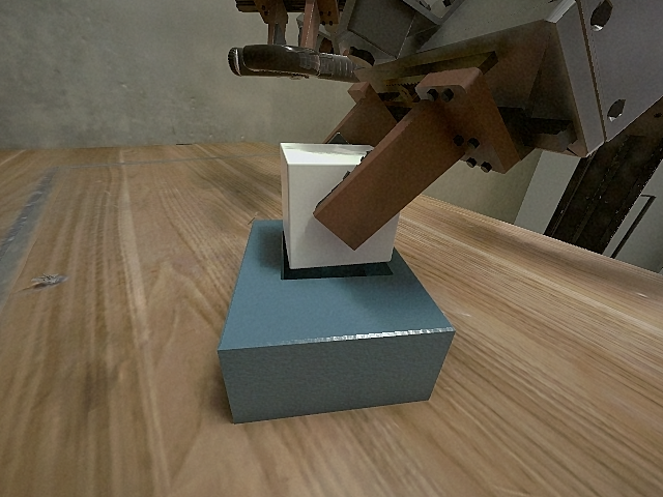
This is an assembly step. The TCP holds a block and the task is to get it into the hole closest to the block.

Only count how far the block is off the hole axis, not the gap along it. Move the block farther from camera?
No
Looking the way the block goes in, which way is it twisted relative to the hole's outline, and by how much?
Counterclockwise, 5°
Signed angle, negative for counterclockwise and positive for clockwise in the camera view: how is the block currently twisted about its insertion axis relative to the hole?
-5°
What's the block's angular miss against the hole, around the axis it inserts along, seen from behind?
5 degrees counterclockwise
